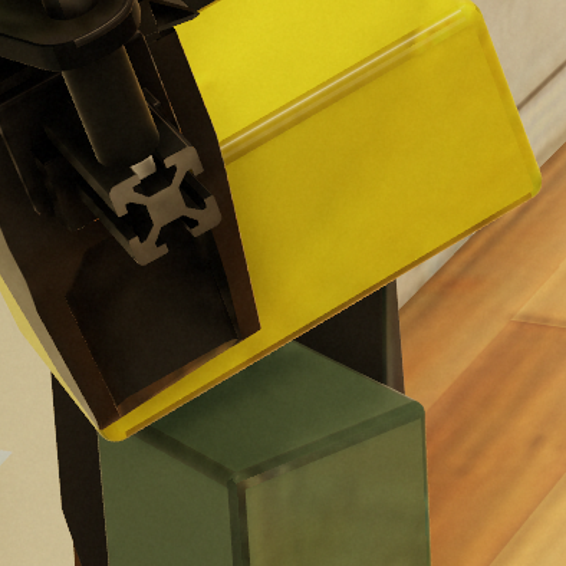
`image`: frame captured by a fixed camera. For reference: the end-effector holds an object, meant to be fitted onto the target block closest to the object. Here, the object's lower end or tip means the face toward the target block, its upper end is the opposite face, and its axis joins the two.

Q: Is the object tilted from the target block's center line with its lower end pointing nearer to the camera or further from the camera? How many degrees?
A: Further, 15°
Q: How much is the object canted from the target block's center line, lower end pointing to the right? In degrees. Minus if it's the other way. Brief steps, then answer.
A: Lower end at (284, 266)
20 mm back along its center line: (230, 139)
If it were straight, that would be at (274, 109)
The difference has a component of 46.5 px to the left
At about 8.62 px/mm, that's 46.5 / 8.62 = 5.4 mm
Its upper end leans asin(5.4 / 20) = 16° that way, so its lower end points to the right
Answer: 16
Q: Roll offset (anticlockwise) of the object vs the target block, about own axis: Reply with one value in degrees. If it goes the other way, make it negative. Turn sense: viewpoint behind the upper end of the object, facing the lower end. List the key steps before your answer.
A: Across its lower end, its midline runs from (66, 393) to (496, 142)
Matched to the target block, that would run from (97, 420) to (461, 119)
So it's rolled about 14° clockwise
Answer: -14
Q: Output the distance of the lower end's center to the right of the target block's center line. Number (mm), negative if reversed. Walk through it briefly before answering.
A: Lower end at (284, 266), target block at (259, 401)
Gap along the axis ≈ 17.3 mm
Pushed straight on, it lands at (292, 396)
Its miss has a component of 33.1 px to the right
Scale that way ≈ 8.27 px/mm
Offset = 33.1 / 8.27 = 4.0 mm
Answer: 4.0
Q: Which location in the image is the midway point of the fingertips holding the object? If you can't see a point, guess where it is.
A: (110, 294)
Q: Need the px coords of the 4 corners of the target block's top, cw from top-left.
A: (88, 400), (282, 328), (430, 402), (234, 480)
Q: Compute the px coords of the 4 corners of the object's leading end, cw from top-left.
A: (21, 336), (442, 92), (552, 194), (113, 453)
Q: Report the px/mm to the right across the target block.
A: 8.3
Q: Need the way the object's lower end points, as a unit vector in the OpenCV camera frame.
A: [0.28, 0.72, 0.64]
